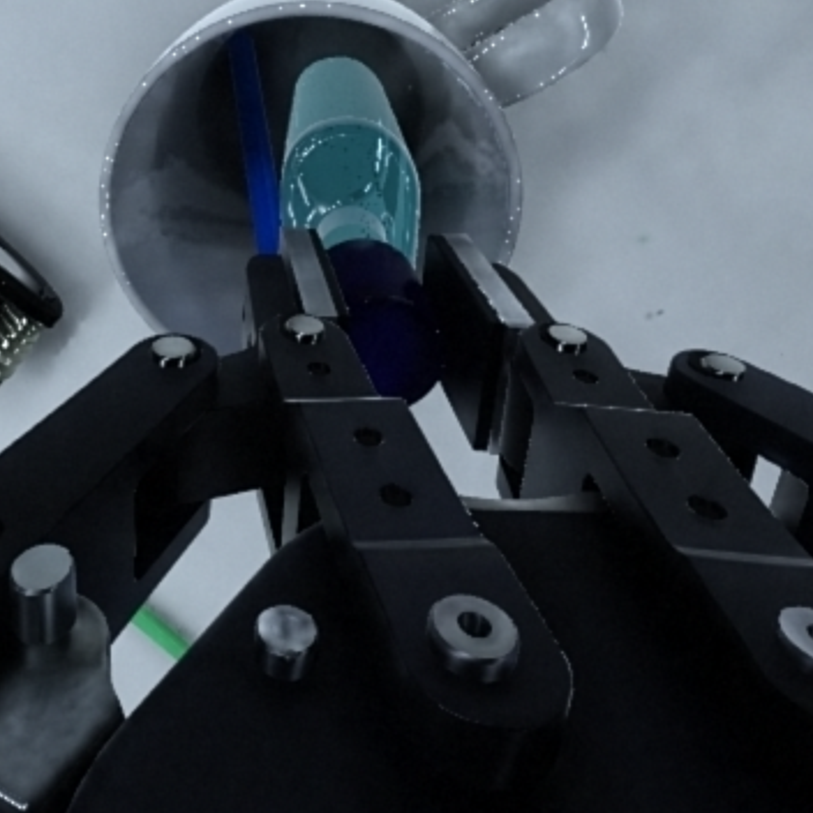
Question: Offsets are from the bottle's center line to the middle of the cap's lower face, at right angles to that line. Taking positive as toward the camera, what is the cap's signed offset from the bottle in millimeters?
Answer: -3 mm
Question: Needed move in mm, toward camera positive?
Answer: 3 mm
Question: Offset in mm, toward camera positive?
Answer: -3 mm
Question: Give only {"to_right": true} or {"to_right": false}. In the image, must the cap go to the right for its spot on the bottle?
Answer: {"to_right": false}
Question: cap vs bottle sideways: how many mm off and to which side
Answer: 1 mm, right
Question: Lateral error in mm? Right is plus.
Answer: 1 mm
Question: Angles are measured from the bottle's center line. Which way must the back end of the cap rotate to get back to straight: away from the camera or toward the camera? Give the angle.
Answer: Toward the camera, 2°
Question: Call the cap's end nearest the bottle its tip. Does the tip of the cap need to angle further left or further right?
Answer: Further right
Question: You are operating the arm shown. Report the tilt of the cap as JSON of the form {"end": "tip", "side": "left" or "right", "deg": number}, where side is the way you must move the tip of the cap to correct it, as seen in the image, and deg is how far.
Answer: {"end": "tip", "side": "right", "deg": 4}
